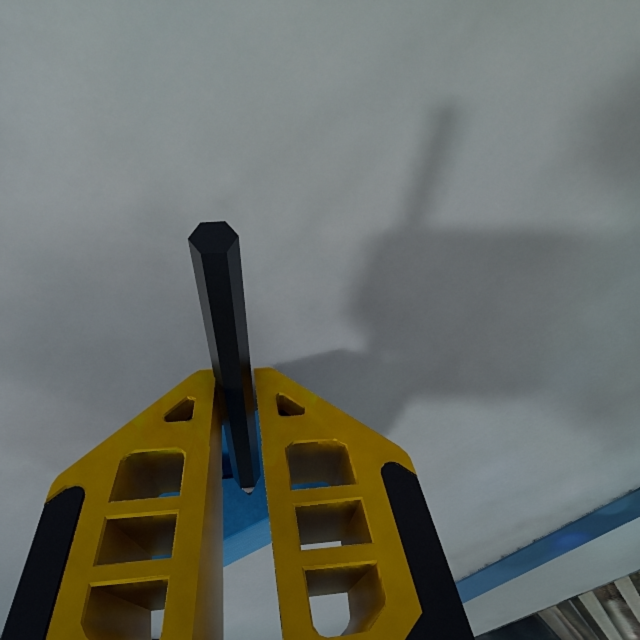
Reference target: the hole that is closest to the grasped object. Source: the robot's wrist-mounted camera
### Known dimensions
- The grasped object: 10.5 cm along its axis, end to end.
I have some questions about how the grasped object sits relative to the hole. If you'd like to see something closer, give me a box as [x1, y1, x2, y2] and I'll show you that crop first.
[170, 410, 350, 590]
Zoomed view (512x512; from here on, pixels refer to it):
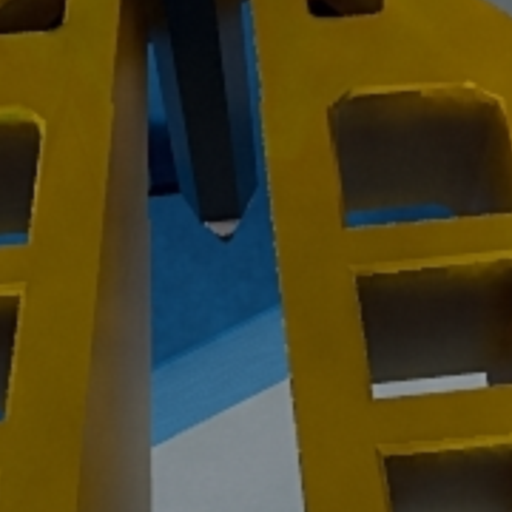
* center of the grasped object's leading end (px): [226, 237]
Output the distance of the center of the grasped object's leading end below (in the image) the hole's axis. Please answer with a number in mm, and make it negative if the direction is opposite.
10.0
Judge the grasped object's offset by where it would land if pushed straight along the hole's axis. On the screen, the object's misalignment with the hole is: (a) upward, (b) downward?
(b) downward
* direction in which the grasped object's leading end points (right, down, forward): [-0.05, 0.60, 0.80]
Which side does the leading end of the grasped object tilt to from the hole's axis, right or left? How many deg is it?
2.1 deg right
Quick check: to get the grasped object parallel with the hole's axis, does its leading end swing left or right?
left
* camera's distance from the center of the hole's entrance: 18.7 cm
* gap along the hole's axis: 5.4 mm
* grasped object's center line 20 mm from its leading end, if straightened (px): [221, 185]
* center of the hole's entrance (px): [162, 154]
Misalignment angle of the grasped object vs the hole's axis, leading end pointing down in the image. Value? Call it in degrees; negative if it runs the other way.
6.7
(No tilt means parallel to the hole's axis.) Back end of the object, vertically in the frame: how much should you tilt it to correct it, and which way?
6.7°, down
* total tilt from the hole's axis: 7.1 deg
